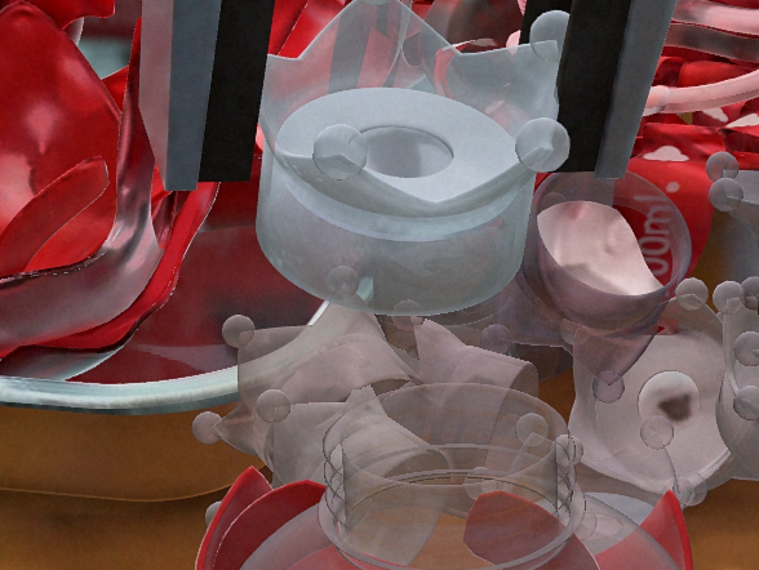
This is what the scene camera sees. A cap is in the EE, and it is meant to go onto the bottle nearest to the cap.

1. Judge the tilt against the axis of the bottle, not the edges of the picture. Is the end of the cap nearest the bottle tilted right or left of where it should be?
left
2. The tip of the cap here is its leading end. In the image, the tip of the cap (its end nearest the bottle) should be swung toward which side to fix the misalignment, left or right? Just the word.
right
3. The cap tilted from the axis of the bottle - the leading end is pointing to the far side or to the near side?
far side
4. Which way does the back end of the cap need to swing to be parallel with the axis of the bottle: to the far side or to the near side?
far side
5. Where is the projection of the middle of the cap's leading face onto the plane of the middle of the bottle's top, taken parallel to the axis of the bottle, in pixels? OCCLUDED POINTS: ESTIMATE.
(400, 457)
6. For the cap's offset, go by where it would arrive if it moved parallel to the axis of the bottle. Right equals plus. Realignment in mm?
7.0 mm
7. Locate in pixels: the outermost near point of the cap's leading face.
(388, 317)
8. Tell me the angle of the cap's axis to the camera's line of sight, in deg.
54.7
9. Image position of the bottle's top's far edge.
(443, 379)
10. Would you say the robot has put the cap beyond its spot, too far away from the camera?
No
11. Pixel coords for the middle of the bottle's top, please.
(446, 433)
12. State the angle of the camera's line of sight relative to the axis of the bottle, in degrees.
63.3
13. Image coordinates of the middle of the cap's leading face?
(389, 236)
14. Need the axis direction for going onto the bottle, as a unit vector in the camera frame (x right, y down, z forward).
[0.04, 0.91, 0.42]
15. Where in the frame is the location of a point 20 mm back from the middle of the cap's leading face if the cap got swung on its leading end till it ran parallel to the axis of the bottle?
(383, 106)
